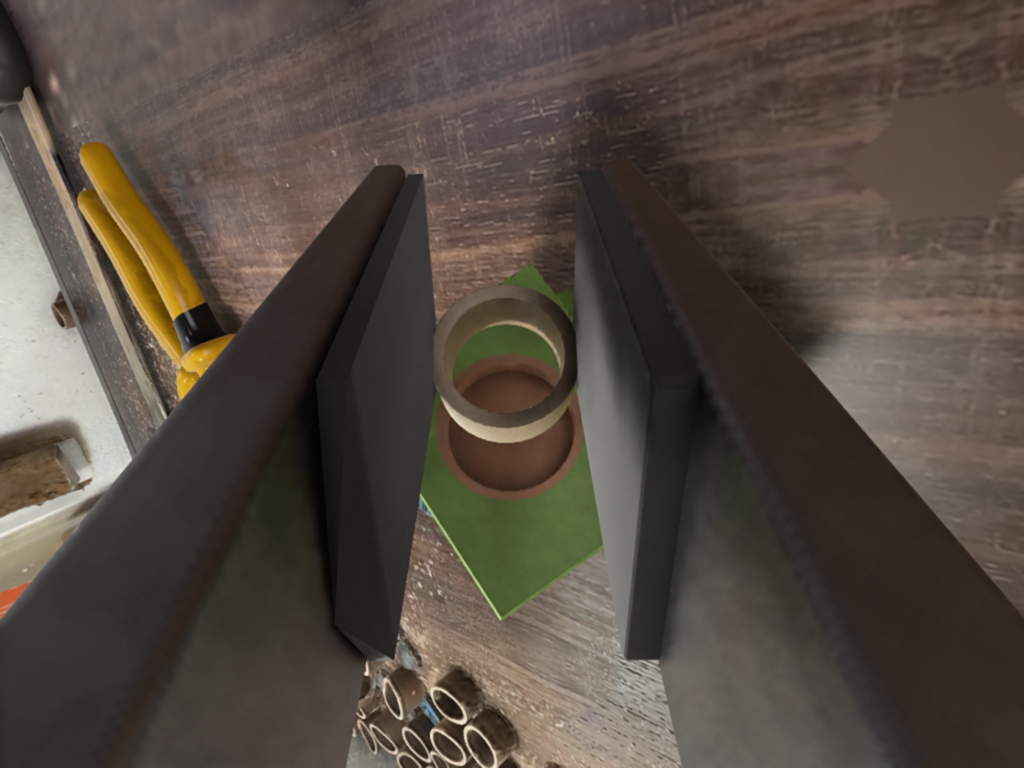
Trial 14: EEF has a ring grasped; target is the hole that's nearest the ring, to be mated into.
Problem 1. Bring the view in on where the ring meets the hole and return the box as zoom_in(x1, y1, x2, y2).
zoom_in(350, 280, 640, 570)
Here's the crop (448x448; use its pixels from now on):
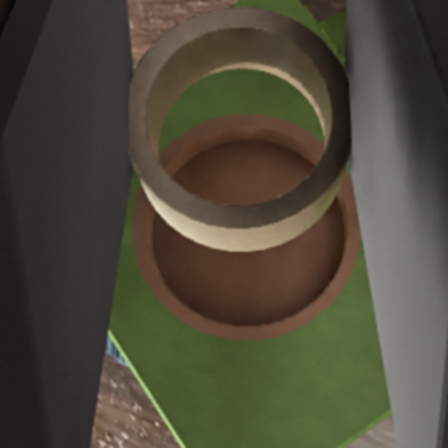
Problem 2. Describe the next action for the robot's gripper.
It's lined up and straight, so push it straight in.
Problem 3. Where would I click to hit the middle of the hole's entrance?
(246, 224)
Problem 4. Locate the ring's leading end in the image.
(241, 148)
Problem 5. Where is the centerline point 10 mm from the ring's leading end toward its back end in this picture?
(239, 117)
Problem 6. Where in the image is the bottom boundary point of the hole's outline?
(246, 326)
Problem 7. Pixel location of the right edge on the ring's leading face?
(347, 147)
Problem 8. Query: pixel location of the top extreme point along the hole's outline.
(246, 126)
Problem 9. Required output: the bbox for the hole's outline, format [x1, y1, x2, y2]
[146, 127, 347, 326]
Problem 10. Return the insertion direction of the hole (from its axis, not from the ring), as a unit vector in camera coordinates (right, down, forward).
[0.02, 0.23, 0.97]
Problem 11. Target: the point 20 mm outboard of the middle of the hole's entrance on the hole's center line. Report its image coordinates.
(242, 192)
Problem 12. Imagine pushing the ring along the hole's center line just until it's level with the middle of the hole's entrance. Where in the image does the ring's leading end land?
(249, 212)
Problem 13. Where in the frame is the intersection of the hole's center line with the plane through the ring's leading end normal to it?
(237, 164)
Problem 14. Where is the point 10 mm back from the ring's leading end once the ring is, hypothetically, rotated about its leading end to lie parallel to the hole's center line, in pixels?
(238, 120)
